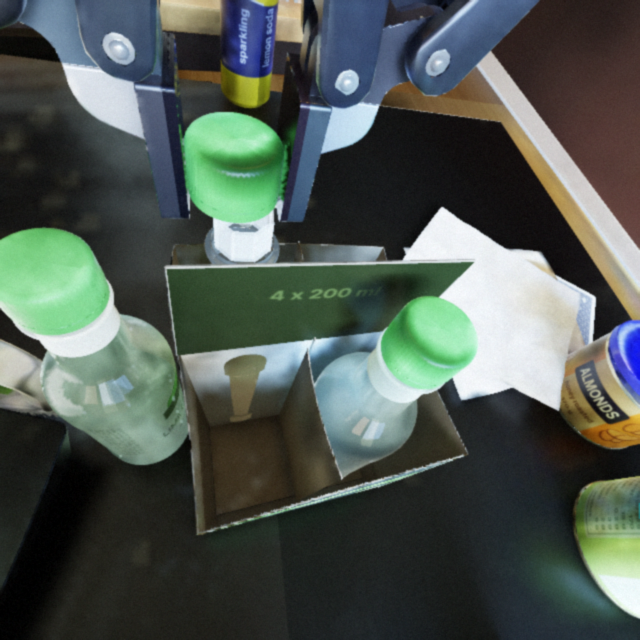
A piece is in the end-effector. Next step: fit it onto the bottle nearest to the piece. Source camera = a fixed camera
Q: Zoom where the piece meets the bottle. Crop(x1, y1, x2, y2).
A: crop(150, 90, 310, 250)
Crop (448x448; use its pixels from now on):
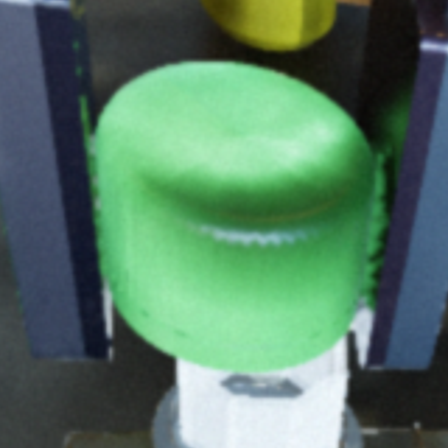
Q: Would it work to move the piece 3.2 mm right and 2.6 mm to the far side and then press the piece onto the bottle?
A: Yes. It's already straight, so go ahead.
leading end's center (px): [236, 283]
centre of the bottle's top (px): [264, 344]
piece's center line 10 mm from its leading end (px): [238, 202]
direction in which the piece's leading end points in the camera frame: [-0.22, 0.49, 0.84]
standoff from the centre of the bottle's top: 10.6 mm
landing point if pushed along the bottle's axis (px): [235, 357]
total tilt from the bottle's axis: 0.9 degrees
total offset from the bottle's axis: 4.1 mm
